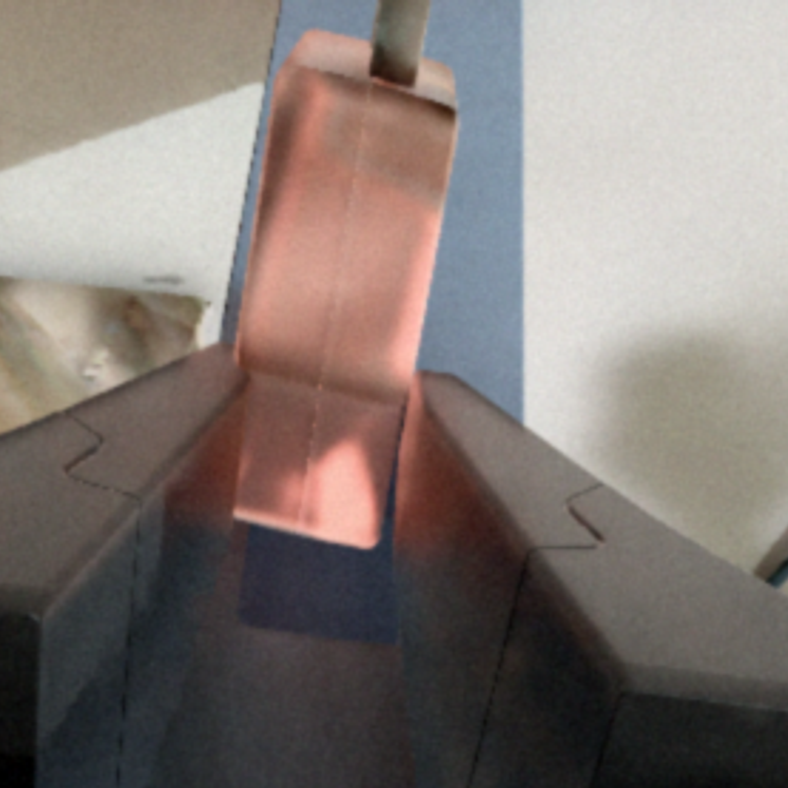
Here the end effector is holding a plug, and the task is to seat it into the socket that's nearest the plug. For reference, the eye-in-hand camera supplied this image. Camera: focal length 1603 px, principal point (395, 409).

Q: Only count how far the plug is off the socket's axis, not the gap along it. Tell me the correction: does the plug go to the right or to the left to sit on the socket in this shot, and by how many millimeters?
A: To the right, 4.1 millimeters
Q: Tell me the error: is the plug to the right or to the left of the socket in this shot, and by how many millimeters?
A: To the left, 4.1 millimeters
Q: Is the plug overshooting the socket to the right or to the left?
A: left
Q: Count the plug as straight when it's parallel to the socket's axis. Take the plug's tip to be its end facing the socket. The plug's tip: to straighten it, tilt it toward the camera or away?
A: Away, by 28°.
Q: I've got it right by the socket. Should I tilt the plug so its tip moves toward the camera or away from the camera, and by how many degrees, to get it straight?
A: Tip away from the camera, 28°
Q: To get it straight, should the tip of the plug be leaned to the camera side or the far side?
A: Lean it 28° to the far side.
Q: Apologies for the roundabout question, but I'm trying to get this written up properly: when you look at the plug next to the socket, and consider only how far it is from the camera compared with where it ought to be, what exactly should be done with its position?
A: Move it farther from the camera
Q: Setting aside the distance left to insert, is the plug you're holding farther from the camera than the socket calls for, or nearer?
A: Nearer
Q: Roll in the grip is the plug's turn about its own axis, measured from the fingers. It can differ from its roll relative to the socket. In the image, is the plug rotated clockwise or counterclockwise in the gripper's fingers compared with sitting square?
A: clockwise
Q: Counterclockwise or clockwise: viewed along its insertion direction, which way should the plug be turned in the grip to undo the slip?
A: It should be turned counterclockwise in the grip.
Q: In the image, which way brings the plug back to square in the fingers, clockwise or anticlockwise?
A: anticlockwise
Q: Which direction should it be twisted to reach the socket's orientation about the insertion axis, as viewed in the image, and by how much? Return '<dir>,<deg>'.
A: counterclockwise,3
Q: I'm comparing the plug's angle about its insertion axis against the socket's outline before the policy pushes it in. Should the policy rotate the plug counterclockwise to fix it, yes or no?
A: Yes.
